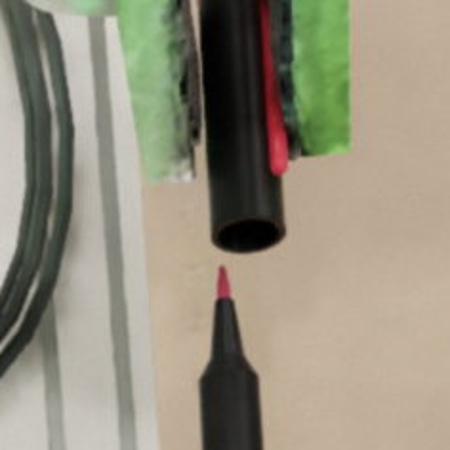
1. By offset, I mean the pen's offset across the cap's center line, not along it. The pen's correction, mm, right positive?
4.0 mm

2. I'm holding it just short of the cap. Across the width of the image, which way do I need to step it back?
To the right.

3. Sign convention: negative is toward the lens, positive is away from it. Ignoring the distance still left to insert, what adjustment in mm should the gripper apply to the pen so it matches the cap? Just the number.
3.9
